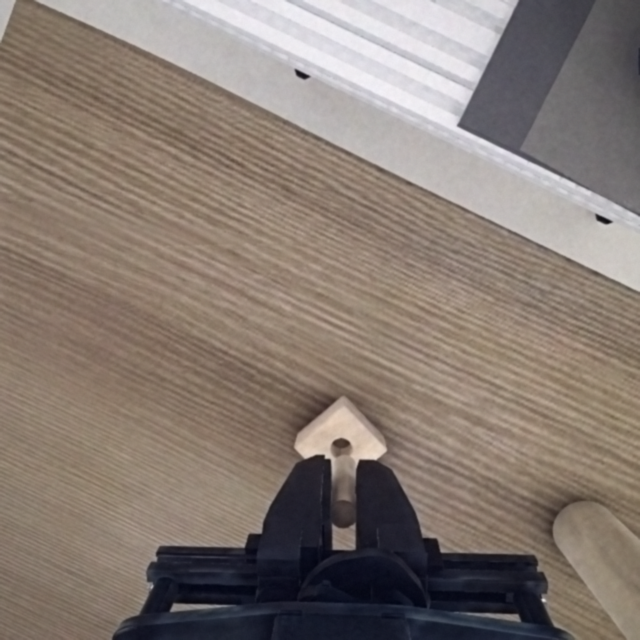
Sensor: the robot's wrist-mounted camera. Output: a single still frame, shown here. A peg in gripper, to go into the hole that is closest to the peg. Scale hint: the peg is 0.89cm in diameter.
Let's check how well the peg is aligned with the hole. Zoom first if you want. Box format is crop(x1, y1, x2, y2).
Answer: crop(270, 360, 410, 500)
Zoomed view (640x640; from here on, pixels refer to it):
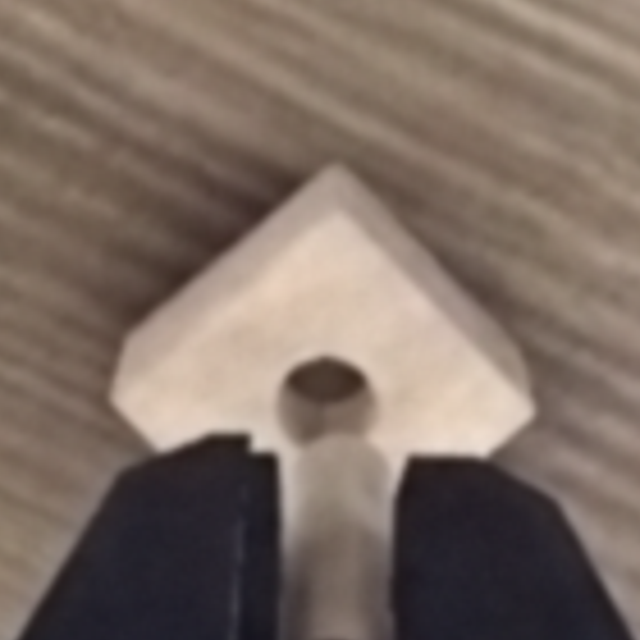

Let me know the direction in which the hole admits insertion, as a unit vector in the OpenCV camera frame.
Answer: [0.05, -0.12, 0.99]

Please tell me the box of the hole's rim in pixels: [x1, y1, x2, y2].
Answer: [275, 359, 375, 456]

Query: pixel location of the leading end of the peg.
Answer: (342, 482)

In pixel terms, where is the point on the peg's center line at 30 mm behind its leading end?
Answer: (337, 612)

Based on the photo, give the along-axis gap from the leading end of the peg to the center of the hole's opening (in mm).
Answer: 25 mm

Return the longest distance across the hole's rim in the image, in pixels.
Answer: 101 px

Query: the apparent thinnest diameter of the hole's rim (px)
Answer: 96 px

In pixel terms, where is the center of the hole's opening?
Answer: (325, 408)

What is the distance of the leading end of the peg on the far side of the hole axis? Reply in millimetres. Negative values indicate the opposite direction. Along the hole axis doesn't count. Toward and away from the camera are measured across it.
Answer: -3

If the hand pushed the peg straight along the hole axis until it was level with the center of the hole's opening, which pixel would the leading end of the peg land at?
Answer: (342, 377)

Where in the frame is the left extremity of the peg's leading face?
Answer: (290, 480)

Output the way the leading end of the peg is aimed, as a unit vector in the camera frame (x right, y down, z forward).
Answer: [0.06, -0.03, 1.00]

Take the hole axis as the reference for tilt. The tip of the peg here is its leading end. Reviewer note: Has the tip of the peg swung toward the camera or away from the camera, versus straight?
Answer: The tip has swung 5° away from the camera.

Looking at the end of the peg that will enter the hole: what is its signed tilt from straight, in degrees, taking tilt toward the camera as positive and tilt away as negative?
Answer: -5°

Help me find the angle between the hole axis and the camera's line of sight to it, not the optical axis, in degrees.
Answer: 21 deg

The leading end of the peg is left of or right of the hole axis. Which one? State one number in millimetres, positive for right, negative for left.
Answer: 2

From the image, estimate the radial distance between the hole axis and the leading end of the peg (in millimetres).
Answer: 3 mm
